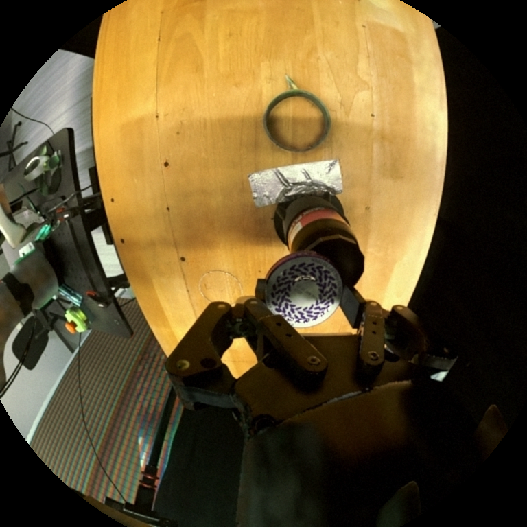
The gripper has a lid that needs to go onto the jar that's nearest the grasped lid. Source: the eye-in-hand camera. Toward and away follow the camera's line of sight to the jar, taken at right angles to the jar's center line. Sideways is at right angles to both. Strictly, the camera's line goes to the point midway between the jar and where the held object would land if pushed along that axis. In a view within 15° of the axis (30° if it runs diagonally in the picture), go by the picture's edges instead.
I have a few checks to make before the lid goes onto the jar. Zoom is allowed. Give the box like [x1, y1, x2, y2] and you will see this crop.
[190, 150, 410, 370]
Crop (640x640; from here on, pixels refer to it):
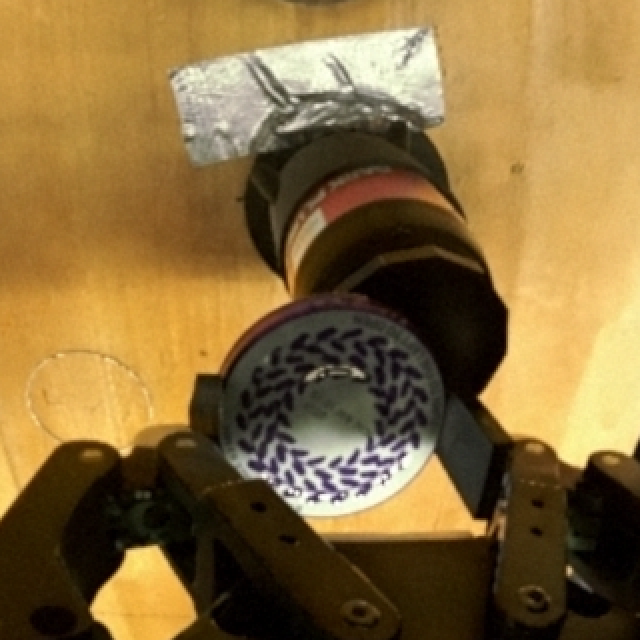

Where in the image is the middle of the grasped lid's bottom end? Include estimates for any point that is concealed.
(329, 407)

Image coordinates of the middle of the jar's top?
(417, 348)

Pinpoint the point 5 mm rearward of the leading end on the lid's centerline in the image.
(332, 414)

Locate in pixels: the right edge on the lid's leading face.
(438, 368)

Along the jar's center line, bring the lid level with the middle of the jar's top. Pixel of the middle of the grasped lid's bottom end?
(324, 379)

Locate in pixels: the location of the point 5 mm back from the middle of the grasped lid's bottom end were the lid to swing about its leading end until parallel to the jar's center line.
(331, 418)

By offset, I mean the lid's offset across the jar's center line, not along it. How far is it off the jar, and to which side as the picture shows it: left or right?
29.7 mm to the left

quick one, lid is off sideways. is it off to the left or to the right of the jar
to the left

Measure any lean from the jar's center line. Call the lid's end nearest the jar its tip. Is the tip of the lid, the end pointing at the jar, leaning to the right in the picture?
No

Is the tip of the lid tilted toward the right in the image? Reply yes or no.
no

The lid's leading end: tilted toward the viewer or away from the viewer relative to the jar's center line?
Away

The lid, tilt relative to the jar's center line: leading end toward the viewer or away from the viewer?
Away
